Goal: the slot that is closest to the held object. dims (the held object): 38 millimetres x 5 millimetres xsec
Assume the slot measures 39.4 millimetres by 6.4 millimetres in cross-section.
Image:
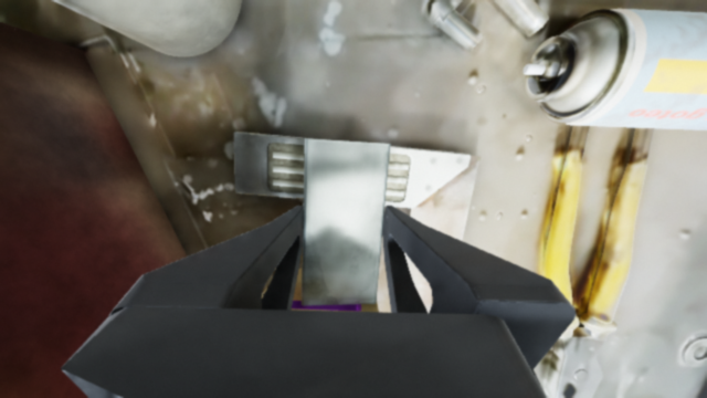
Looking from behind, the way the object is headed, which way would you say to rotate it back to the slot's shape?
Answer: Clockwise.
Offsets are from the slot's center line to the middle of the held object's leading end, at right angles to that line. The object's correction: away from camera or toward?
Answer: Toward the camera.
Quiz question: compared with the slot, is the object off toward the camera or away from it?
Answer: Away from it
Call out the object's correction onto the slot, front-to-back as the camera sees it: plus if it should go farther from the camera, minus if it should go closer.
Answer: -2.8 mm
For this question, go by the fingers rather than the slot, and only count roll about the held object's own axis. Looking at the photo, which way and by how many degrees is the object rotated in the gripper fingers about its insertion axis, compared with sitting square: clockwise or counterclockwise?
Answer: counterclockwise, 5°
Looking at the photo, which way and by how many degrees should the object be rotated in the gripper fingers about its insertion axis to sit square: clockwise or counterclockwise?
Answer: clockwise, 5°
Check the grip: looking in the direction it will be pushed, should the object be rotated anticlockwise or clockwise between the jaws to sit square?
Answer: It should be rotated clockwise between the jaws.
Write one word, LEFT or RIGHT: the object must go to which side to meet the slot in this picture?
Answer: LEFT
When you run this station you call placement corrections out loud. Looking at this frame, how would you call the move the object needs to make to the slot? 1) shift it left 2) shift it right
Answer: 1
